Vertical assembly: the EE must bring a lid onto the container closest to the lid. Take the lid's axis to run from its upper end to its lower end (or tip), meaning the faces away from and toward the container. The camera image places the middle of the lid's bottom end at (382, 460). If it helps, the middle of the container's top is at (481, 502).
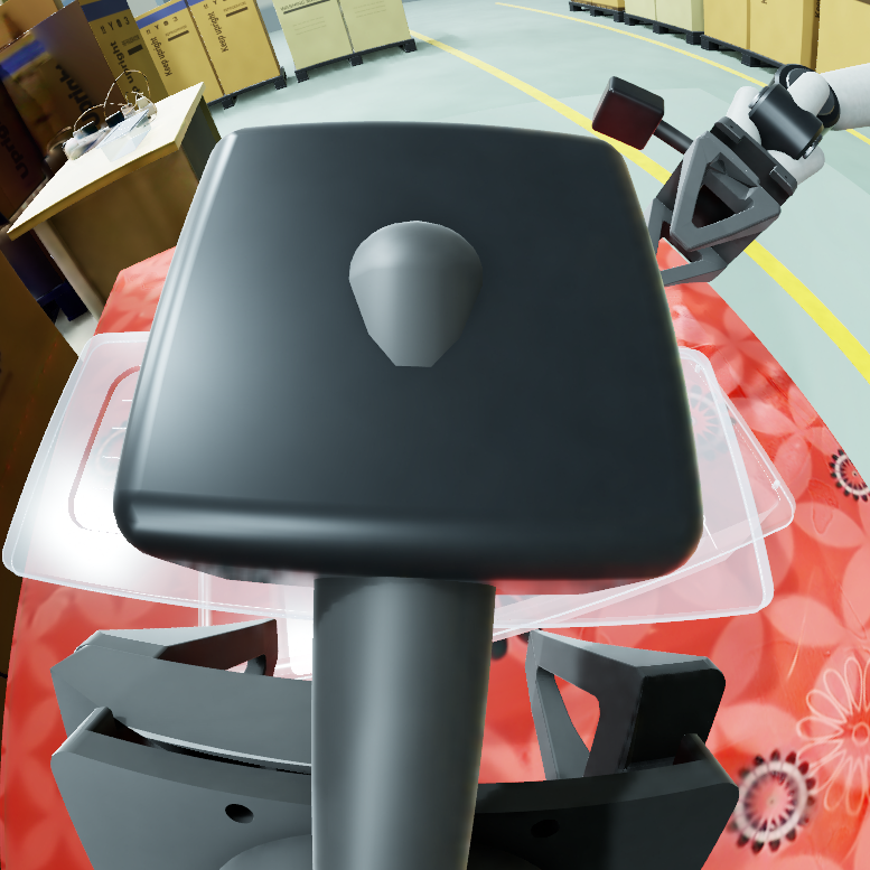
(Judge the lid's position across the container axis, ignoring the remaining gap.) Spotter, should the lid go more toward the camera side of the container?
No

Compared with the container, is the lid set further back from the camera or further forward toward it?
Further forward

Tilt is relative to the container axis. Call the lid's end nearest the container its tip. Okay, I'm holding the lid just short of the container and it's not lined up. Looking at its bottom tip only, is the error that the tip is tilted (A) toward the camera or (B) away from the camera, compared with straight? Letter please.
B

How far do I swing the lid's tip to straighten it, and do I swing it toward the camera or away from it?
8°, toward the camera

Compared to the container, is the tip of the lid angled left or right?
Left.

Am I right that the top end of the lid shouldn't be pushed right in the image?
Yes

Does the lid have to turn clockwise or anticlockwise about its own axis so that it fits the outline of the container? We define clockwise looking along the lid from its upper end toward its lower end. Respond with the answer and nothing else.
Anticlockwise

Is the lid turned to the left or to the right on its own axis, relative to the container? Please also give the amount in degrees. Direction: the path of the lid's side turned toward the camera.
Left, 14°

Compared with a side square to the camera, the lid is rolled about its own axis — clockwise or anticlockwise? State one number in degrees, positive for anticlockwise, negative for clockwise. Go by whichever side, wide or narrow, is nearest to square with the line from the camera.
-7
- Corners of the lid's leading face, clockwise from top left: (95, 342), (700, 359), (768, 611), (6, 573)
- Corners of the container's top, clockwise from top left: (201, 481), (688, 341), (803, 511), (197, 688)
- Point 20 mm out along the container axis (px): (476, 477)
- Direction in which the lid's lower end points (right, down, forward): [0.03, 0.54, 0.84]
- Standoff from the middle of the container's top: 53 mm
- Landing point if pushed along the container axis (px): (411, 530)
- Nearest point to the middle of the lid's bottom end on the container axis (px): (467, 427)
